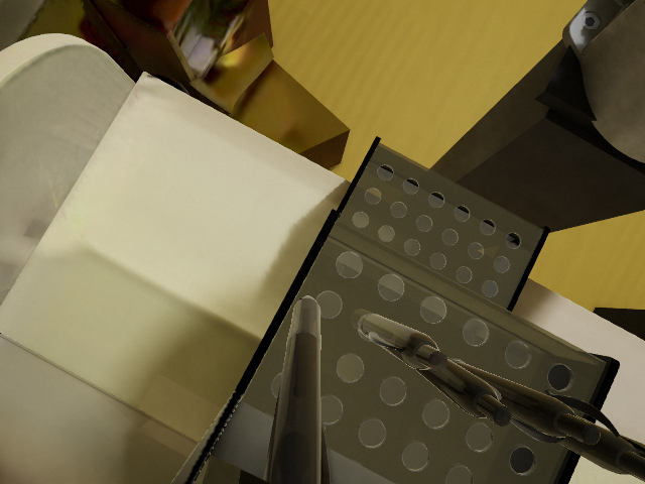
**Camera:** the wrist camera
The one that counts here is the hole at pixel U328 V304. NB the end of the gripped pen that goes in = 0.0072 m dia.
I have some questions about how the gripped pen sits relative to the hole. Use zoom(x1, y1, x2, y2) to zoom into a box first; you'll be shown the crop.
zoom(240, 240, 360, 360)
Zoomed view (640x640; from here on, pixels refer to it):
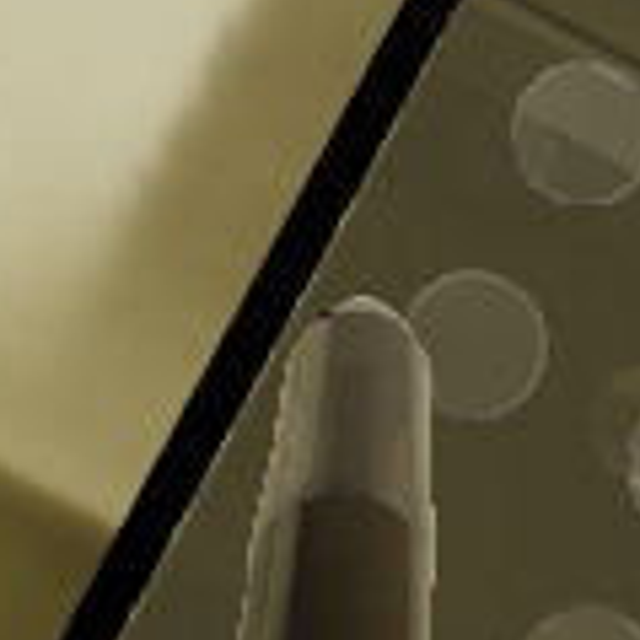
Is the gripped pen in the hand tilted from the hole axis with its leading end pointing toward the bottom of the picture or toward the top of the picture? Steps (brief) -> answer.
Leading end at x=363, y=315
50 mm back along its center line: x=342, y=548
If it were straight, that would be at x=370, y=327
The difference has a component of 222.6 px toward the bottom of the picture
At about 16.97 px/mm, that's 222.6 / 16.97 = 13.1 mm
Its back end leans asin(13.1 / 50) = 15° that way, so its leading end points toward the top of the picture
Final answer: Up
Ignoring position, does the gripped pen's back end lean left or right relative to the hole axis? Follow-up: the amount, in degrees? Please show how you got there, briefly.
Leading end at x=363, y=315
50 mm back along its center line: x=342, y=548
If it were straight, that would be at x=370, y=327
The difference has a component of 26.2 px left
At about 16.8 px/mm, that's 26.2 / 16.8 = 1.6 mm
Its back end leans asin(1.6 / 50) = 2° that way, so its leading end points right
Final answer: Left, 2 degrees
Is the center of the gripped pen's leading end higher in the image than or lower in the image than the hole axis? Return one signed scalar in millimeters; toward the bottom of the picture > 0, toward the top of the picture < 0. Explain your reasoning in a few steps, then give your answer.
Leading end at x=363, y=315, hole at x=474, y=345
Gap along the axis ≈ 4.0 mm
Pushed straight in, it lands at x=362, y=314
Its miss has a component of 30.6 px toward the top of the picture
Scale that way ≈ 12.66 px/mm
Offset = 30.6 / 12.66 = 2.4 mm
Final answer: -2.4
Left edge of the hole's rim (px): x=405, y=345
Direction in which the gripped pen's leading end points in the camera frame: [0.00, -0.17, 0.99]
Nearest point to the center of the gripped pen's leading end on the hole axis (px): x=477, y=346
